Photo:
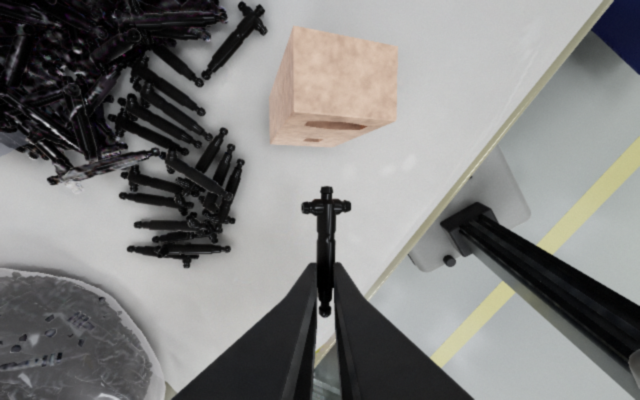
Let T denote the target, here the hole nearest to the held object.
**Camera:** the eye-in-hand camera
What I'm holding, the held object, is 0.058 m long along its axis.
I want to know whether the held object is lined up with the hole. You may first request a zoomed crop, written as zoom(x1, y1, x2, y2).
zoom(180, 80, 480, 380)
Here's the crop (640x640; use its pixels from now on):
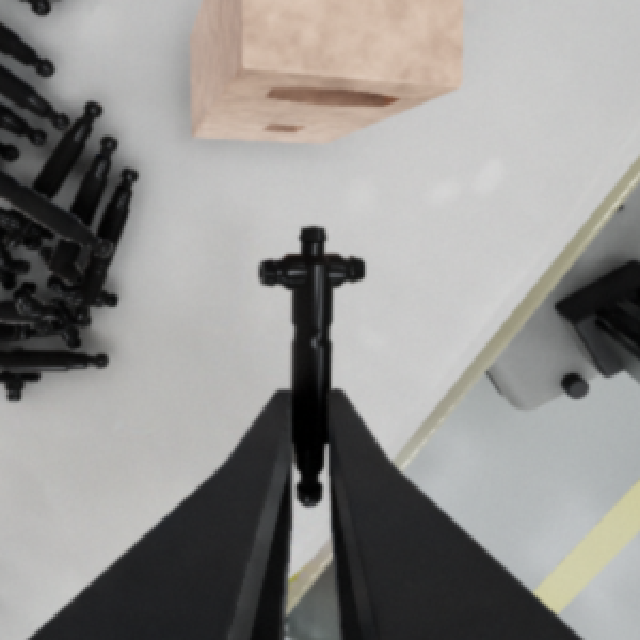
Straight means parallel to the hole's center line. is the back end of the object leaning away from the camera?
yes
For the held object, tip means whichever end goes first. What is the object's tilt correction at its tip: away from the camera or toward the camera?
The tip needs 4° away from the camera.
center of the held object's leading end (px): (313,227)
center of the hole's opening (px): (332,97)
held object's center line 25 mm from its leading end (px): (311,350)
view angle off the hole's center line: 77 degrees
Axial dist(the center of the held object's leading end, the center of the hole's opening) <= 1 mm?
no
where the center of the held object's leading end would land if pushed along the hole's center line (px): (313,97)
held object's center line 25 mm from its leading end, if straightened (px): (312,352)
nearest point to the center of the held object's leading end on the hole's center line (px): (332,227)
